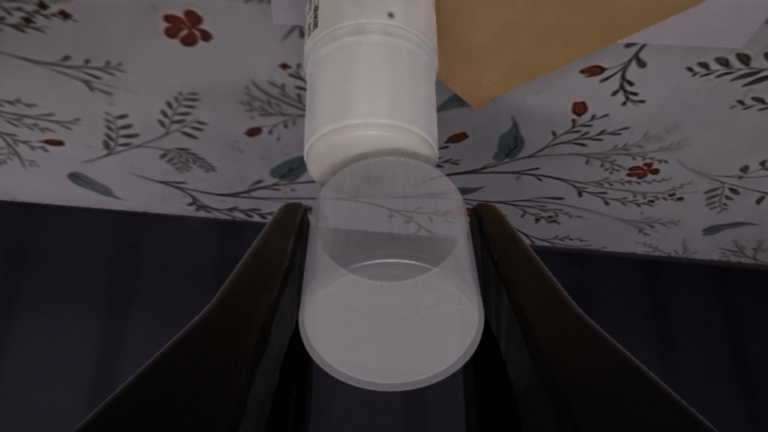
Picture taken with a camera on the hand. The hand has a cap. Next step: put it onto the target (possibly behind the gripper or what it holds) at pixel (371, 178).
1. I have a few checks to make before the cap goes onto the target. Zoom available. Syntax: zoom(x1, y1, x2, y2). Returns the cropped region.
zoom(190, 42, 580, 432)
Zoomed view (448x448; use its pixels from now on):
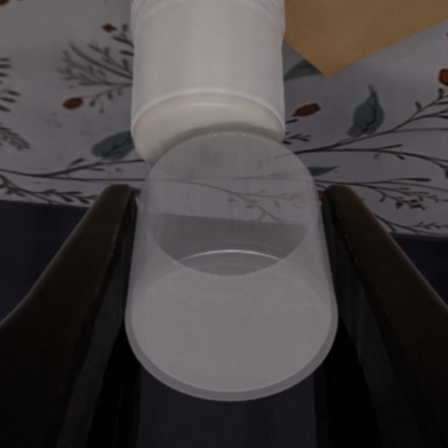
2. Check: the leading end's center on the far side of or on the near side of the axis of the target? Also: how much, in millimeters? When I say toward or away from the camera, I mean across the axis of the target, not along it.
0 mm
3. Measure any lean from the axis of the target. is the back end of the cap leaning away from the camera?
no
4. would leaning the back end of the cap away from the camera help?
yes
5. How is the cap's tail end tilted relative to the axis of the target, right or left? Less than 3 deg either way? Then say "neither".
neither
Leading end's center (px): x=228, y=209
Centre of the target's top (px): x=208, y=156
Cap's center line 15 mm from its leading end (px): x=230, y=275
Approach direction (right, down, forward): [-0.01, -0.89, 0.45]
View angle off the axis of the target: 60 deg
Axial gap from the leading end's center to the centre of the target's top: 9 mm
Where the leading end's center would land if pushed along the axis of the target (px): x=228, y=157
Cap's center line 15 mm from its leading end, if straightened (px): x=230, y=308
